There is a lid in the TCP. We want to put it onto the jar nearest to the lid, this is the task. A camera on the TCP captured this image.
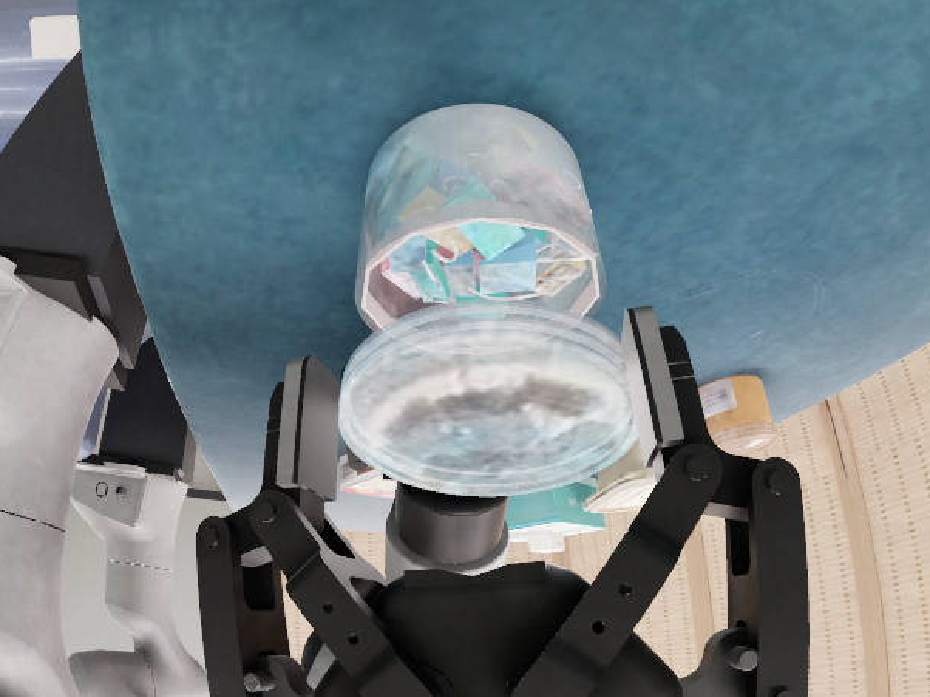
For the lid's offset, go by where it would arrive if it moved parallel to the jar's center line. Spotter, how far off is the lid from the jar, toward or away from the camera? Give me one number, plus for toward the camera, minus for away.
+4.2 mm
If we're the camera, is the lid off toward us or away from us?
toward us
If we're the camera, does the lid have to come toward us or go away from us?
away from us
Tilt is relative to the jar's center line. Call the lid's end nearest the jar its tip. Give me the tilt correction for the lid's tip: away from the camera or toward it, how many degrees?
Toward the camera, 12°
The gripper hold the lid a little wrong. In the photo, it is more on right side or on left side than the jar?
Right side
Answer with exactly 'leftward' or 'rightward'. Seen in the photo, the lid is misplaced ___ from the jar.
rightward
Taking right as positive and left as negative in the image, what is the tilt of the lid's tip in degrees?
2°
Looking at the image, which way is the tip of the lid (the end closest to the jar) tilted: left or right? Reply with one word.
right
